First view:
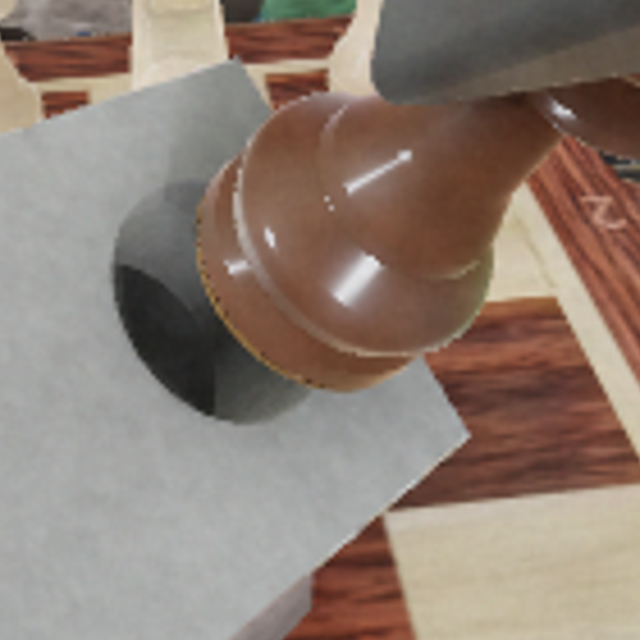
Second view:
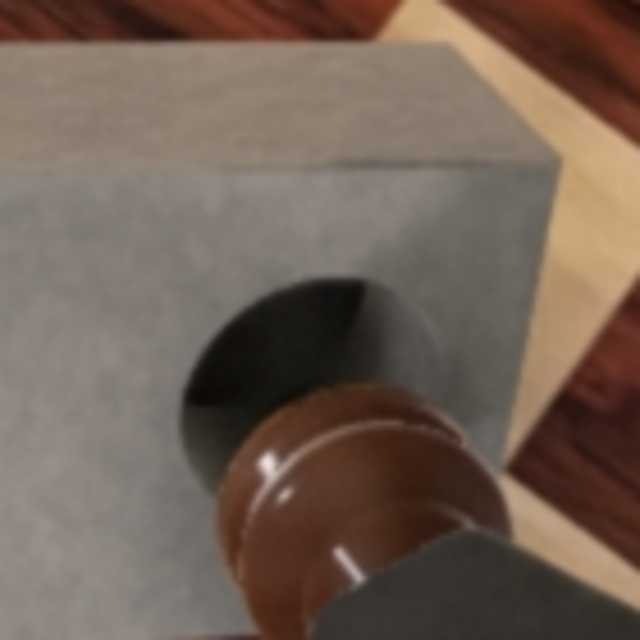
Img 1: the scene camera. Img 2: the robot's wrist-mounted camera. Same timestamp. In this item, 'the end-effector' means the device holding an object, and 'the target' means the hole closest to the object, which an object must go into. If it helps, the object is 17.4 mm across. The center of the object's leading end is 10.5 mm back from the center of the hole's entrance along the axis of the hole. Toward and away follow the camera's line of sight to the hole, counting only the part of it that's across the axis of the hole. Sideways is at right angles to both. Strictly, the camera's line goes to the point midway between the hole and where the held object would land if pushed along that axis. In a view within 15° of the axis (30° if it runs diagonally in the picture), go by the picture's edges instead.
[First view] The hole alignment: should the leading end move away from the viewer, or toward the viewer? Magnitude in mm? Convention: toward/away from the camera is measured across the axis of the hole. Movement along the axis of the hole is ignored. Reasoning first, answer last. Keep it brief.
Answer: The first view: leading end at [312, 265], hole at [225, 296]
The second view: leading end at [346, 506], hole at [315, 403]
Let g be the gap along the axis, d the offset away from the first view's camera, and s the offset downward in the first view
s ≈ 1.5 mm
In the first view it looks 5.9 mm out along the axis: 0.66 g + 0.75 d - 0.01 s = 5.9
In the second view it looks -2.0 mm across the axis (right is positive): 0.83 d - 0.55 s = -2.0
Solving: g = 10.6 mm, d = -1.4 mm
Final answer: away, 1.4 mm
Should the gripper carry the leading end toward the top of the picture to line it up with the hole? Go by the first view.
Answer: yes
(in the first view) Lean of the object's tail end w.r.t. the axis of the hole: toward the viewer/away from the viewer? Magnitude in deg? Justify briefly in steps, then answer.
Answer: If it were straight, the object would be seen about 46° from end-on
It's seen about 42° from end-on
Its tail end leans 46 - 42 = 4° toward the viewer, so its leading end points away from the viewer
Final answer: toward, 4°
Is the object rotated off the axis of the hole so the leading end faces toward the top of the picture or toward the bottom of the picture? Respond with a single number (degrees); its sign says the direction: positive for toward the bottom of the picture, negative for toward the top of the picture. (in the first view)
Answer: 5
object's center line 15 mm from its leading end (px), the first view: [451, 148]
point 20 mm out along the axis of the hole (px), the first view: [407, 174]
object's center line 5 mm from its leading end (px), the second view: [369, 543]
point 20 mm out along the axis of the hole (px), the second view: [424, 565]
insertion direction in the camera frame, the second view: [-0.29, -0.47, 0.84]
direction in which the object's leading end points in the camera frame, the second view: [-0.23, -0.39, 0.89]
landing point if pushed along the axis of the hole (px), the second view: [293, 424]
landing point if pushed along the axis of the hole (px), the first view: [224, 321]
